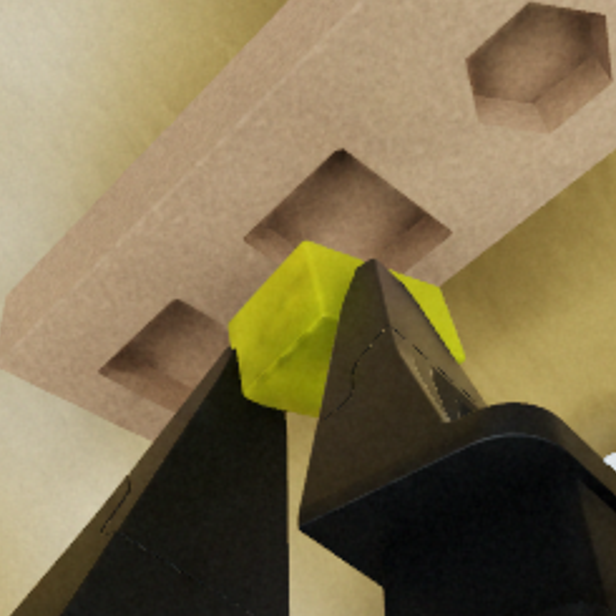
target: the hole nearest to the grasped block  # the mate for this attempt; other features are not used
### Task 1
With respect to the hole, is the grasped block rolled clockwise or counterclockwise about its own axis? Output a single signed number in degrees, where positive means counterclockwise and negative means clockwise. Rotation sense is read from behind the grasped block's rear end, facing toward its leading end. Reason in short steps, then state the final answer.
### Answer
Across its leading end, its midline runs from (261, 281) to (397, 324)
Matched to the hole, that would run from (271, 272) to (387, 332)
So it's rolled about 10° counterclockwise
Final answer: +10
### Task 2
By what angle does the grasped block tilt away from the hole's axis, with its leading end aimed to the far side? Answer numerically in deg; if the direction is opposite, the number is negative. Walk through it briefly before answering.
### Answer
Leading end at (332, 303)
10 mm back along its center line: (341, 346)
If it were straight, that would be at (339, 341)
The difference has a component of 6.1 px to the far side
At about 3.8 px/mm, that's 6.1 / 3.8 = 1.6 mm
Its rear end leans asin(1.6 / 10) = 9° that way, so its leading end points to the near side
Final answer: -9
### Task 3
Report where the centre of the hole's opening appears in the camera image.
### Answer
(348, 235)
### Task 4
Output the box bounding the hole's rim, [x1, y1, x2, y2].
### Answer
[239, 146, 455, 313]
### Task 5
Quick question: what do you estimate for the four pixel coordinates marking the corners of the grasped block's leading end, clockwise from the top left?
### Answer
(303, 235), (442, 284), (356, 361), (222, 322)
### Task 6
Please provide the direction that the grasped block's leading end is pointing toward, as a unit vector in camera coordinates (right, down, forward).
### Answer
[-0.11, -0.75, 0.65]
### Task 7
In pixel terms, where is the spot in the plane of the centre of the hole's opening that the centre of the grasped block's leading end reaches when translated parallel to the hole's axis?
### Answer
(320, 240)
